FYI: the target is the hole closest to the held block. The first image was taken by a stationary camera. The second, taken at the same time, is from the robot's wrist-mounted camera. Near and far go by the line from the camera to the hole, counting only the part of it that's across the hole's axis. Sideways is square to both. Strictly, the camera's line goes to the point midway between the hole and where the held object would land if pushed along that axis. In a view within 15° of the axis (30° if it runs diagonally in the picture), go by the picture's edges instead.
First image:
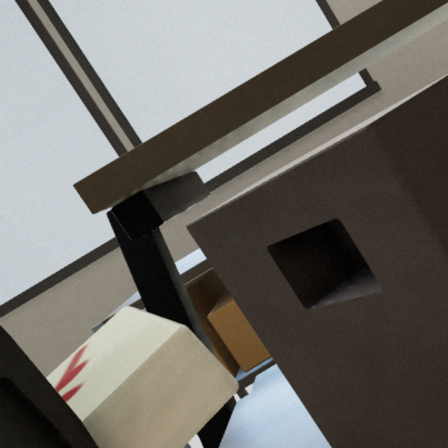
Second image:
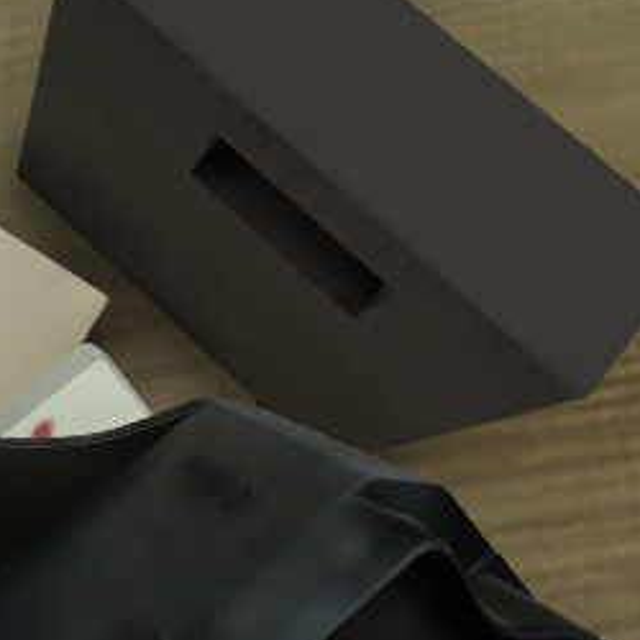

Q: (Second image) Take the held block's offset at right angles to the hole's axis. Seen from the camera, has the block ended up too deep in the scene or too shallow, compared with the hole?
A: Too shallow
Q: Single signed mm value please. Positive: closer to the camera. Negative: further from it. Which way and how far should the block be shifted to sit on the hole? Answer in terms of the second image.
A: -4.8
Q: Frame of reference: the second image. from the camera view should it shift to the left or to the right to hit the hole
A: to the left
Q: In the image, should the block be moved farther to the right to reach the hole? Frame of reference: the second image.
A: No
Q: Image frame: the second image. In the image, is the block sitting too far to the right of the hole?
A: Yes
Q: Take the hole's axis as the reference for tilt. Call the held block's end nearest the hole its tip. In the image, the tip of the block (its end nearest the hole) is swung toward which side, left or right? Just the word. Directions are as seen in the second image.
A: right
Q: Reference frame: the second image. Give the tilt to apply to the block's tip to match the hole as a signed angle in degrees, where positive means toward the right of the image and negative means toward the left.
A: -7°
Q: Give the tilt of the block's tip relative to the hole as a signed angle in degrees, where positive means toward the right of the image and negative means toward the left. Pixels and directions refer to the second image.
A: +7°
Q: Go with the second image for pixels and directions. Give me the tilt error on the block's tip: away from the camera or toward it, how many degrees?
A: Toward the camera, 11°
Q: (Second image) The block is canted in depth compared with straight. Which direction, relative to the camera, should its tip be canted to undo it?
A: Away from the camera
